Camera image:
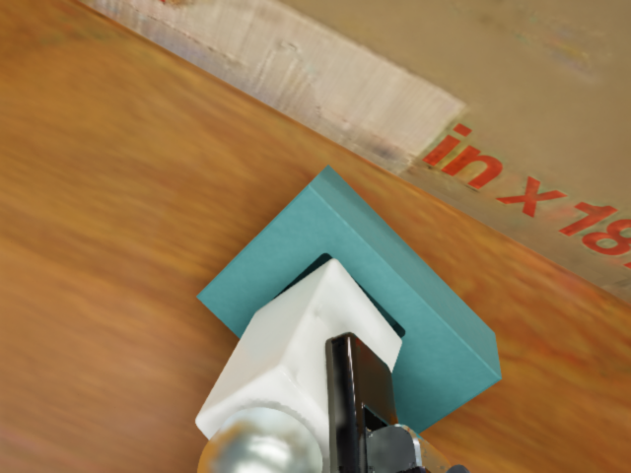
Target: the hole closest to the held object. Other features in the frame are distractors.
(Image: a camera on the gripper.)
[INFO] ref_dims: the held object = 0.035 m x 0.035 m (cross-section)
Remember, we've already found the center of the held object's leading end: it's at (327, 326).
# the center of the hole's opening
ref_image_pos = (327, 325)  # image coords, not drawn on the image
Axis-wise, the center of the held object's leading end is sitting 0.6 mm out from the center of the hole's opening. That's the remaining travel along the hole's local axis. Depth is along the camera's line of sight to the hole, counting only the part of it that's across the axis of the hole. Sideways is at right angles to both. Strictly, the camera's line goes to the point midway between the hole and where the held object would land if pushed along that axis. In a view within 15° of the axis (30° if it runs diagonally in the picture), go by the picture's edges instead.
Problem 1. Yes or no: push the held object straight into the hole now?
No. Roll the held object 7° counterclockwise, as seen from its back end. Then push it straight in.
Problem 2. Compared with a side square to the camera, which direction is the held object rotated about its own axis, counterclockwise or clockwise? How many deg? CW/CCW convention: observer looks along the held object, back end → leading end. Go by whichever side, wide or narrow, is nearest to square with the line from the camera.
29° clockwise
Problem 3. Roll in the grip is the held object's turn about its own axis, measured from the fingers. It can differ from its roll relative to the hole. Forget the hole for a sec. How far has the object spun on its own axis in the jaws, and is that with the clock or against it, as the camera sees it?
8 degrees against the clock
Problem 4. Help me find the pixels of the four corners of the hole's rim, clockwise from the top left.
(251, 318), (325, 250), (408, 332), (328, 393)
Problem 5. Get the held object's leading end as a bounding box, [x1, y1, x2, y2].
[254, 255, 404, 391]
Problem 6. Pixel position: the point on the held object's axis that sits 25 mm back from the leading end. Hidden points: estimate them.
(308, 367)
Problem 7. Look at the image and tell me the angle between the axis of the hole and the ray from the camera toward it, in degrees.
31
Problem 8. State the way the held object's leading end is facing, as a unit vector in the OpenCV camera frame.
[0.23, -0.31, 0.92]
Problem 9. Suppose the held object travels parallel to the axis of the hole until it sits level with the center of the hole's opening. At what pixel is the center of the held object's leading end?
(327, 325)
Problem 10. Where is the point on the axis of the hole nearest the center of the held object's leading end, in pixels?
(326, 326)
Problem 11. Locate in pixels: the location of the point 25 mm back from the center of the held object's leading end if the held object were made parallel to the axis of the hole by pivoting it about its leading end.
(309, 368)
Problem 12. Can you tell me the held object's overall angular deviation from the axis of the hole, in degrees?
1
